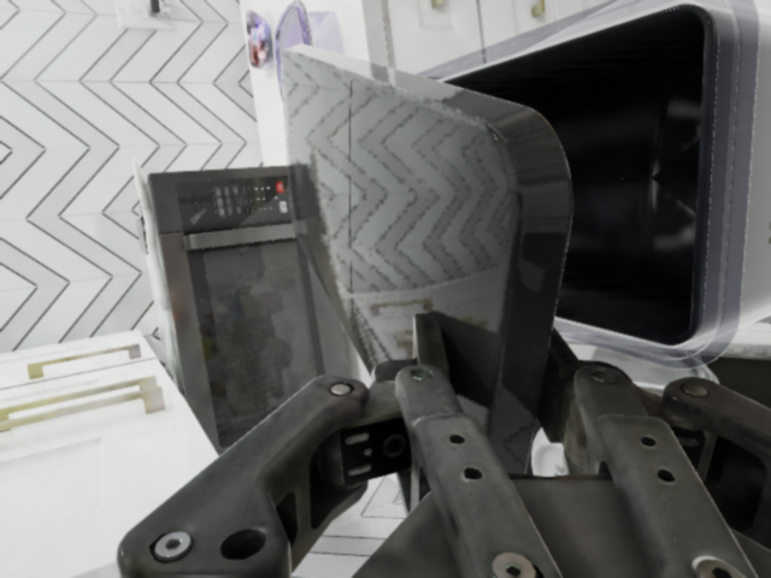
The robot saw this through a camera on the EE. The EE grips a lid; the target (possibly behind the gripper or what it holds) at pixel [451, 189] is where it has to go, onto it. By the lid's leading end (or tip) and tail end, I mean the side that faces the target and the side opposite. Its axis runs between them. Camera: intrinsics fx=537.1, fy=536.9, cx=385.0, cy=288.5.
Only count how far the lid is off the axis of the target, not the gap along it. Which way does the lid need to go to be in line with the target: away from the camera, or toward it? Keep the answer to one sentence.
It needs to go away from the camera.

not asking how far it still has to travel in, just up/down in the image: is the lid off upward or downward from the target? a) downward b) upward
a

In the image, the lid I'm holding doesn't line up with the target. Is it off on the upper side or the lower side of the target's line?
lower

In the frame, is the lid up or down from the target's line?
It's down from the line in the frame.

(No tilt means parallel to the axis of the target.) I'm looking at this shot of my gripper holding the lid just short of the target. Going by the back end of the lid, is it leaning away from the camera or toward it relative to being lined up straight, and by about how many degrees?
Away from the camera, 10°
